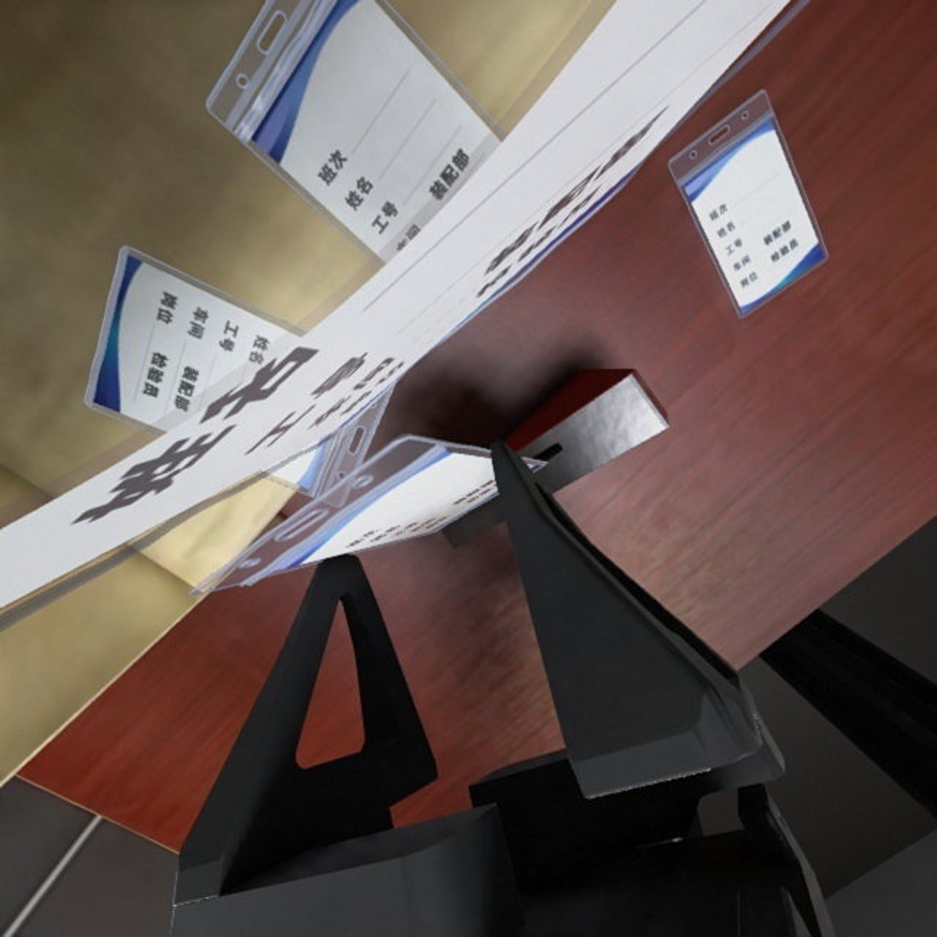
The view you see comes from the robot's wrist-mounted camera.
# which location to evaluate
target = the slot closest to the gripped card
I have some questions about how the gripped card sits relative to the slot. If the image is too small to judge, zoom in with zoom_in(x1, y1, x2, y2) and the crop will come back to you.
zoom_in(220, 410, 730, 920)
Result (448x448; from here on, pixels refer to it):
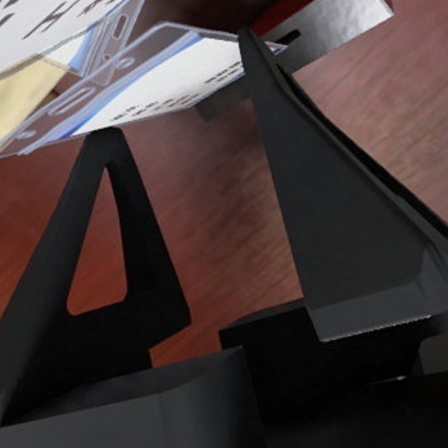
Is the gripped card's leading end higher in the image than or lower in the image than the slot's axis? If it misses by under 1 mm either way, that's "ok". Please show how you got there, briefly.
Leading end at [234, 79], slot at [249, 63]
Gap along the axis ≈ 26.0 mm
Pushed straight in, it lands at [250, 64]
Its miss has a component of 0.5 px toward the bottom of the picture
Scale that way ≈ 1.49 px/mm
Offset = 0.5 / 1.49 = 0.3 mm
So: ok
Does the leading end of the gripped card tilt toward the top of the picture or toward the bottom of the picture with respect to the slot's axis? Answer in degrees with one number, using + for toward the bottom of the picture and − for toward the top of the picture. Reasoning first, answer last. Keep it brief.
Leading end at [234, 79]
50 mm back along its center line: [191, 85]
If it were straight, that would be at [189, 121]
The difference has a component of 33.6 px toward the top of the picture
At about 2.11 px/mm, that's 33.6 / 2.11 = 15.9 mm
Its rear end leans asin(15.9 / 50) = 19° that way, so its leading end points toward the bottom of the picture
So: 19
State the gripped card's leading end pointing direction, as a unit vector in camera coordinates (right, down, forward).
[0.41, 0.03, 0.91]
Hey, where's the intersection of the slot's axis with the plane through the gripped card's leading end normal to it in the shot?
[233, 78]
